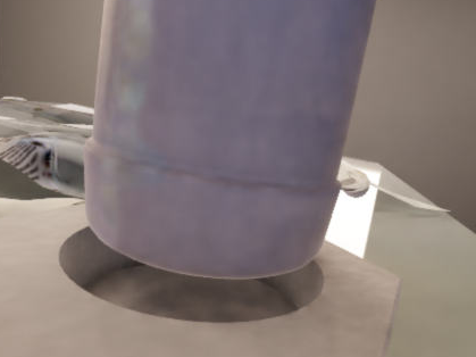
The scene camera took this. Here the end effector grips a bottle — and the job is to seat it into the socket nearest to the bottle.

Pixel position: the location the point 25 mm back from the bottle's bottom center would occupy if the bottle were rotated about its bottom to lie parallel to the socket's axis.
(220, 159)
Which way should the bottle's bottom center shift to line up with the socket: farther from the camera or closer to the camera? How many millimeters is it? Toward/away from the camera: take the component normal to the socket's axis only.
8.5 mm closer
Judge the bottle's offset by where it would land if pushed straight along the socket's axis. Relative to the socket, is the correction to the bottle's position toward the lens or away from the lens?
Toward the lens
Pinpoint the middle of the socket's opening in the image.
(201, 253)
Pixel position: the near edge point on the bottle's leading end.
(202, 281)
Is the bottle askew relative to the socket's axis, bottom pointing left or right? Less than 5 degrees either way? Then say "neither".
neither
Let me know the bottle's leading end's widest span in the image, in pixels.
219
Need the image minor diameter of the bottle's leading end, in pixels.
74
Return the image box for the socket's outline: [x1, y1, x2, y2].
[58, 215, 324, 321]
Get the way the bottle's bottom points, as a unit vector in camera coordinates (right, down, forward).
[-0.19, 0.96, 0.22]
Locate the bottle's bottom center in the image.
(208, 235)
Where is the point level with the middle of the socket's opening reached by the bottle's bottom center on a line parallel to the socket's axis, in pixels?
(207, 244)
